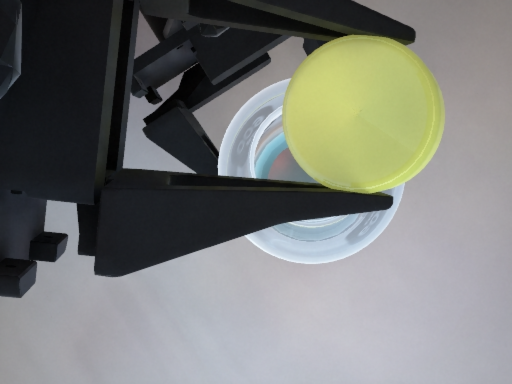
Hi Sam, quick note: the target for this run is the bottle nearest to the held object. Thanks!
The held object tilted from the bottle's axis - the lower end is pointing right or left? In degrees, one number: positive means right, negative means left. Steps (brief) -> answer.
Lower end at (369, 117)
10 mm back along its center line: (362, 115)
If it were straight, that would be at (372, 112)
The difference has a component of 9.4 px left
At about 3.77 px/mm, that's 9.4 / 3.77 = 2.5 mm
Its top leans asin(2.5 / 10) = 14° that way, so its lower end points right
Answer: 14
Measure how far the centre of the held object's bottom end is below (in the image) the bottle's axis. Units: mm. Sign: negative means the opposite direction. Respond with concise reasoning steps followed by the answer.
Lower end at (369, 117), bottle at (311, 159)
Gap along the axis ≈ 11.1 mm
Pushed straight on, it lands at (366, 122)
Its miss has a component of 36.4 px toward the top of the picture
Scale that way ≈ 3.35 px/mm
Offset = 36.4 / 3.35 = 10.9 mm
Answer: -10.9
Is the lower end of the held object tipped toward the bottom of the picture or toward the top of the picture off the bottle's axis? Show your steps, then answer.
Lower end at (369, 117)
10 mm back along its center line: (362, 115)
If it were straight, that would be at (372, 112)
The difference has a component of 2.7 px toward the bottom of the picture
At about 3.72 px/mm, that's 2.7 / 3.72 = 0.7 mm
Its top leans asin(0.7 / 10) = 4° that way, so its lower end points toward the top of the picture
Answer: Up
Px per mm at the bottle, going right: 3.4
